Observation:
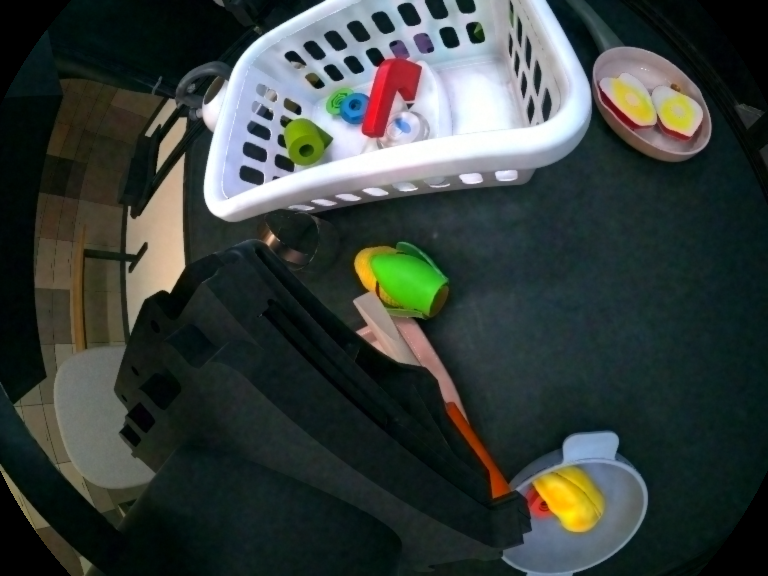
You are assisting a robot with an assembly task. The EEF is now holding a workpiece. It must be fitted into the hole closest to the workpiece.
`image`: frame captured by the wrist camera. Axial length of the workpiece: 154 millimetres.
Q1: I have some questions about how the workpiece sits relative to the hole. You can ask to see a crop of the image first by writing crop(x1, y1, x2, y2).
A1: crop(190, 80, 530, 420)
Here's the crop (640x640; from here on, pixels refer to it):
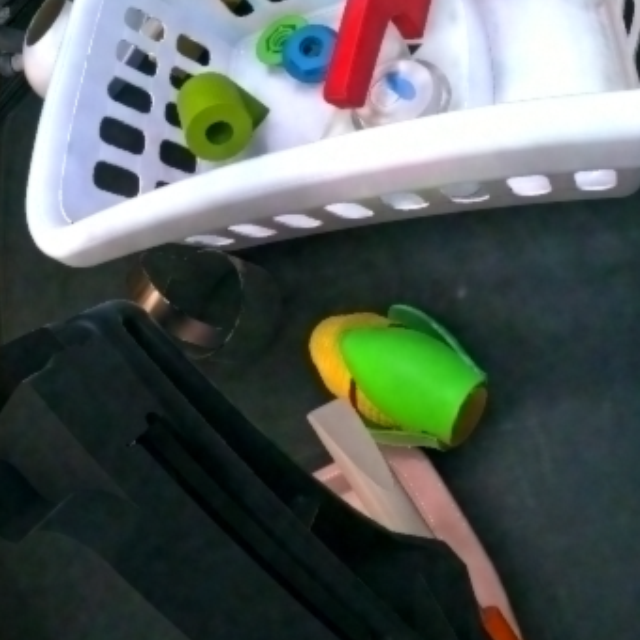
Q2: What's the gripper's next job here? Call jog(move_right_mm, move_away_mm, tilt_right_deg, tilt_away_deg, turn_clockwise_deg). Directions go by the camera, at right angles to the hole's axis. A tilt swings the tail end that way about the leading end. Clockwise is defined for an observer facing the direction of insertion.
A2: jog(-0.3, -2.0, -10, -18, 0)
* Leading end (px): [325, 405]
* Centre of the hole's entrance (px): [219, 133]
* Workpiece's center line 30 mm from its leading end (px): [381, 493]
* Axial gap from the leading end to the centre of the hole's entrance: 157 mm
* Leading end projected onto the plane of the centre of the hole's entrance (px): [221, 136]
